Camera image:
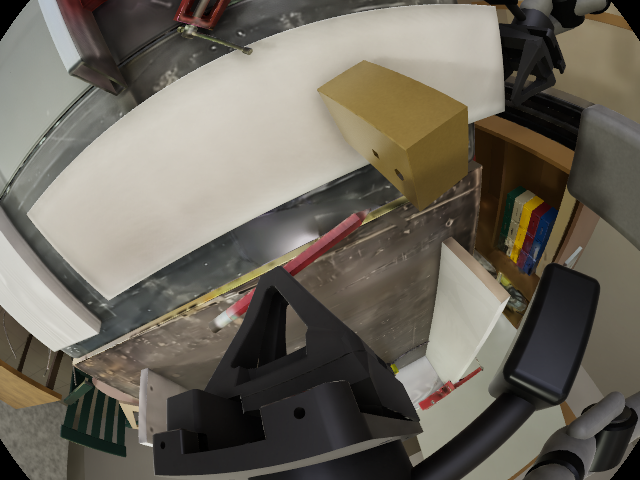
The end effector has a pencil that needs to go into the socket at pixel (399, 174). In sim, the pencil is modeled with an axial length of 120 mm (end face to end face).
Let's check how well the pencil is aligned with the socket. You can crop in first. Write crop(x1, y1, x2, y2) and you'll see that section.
crop(320, 140, 430, 250)
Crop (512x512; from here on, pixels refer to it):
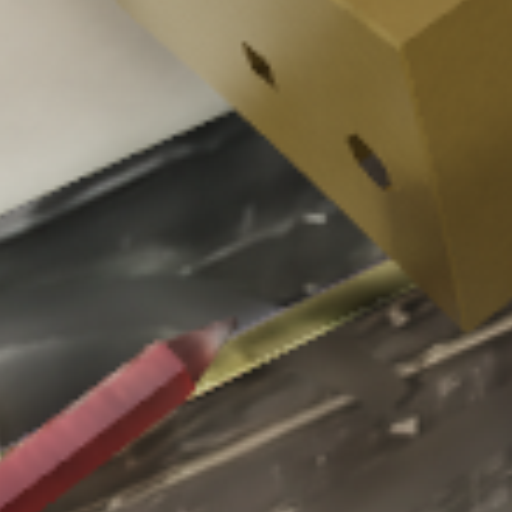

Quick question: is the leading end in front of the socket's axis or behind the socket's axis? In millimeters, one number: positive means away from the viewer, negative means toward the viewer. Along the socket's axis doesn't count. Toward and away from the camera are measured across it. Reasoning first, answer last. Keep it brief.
Leading end at (238, 318), socket at (369, 162)
Gap along the axis ≈ 22.8 mm
Pushed straight in, it lands at (381, 212)
Its miss has a component of 20.4 px away from the viewer
Scale that way ≈ 2.12 px/mm
Offset = 20.4 / 2.12 = 9.6 mm
Final answer: 9.6

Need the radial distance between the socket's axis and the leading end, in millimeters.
11.1 mm
